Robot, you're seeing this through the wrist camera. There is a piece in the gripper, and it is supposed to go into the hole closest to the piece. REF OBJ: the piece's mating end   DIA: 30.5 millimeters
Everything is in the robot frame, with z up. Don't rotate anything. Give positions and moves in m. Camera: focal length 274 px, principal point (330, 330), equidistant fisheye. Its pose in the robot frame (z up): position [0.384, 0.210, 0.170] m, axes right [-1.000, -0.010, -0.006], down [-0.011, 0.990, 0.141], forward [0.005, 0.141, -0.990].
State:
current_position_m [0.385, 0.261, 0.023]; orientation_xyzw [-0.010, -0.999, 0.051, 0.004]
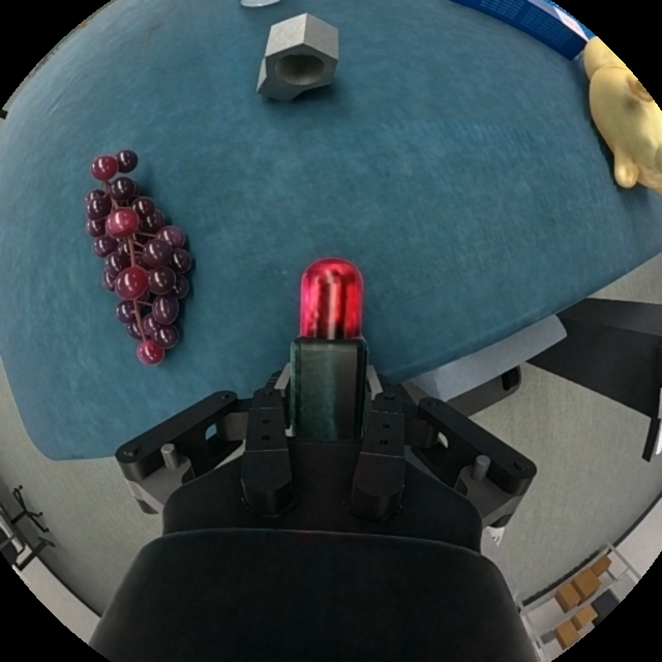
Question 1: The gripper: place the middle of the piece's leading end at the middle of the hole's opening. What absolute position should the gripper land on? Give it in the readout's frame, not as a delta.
[0.406, 0.136, 0.026]
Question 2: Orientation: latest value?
[-0.010, -0.999, 0.051, 0.004]
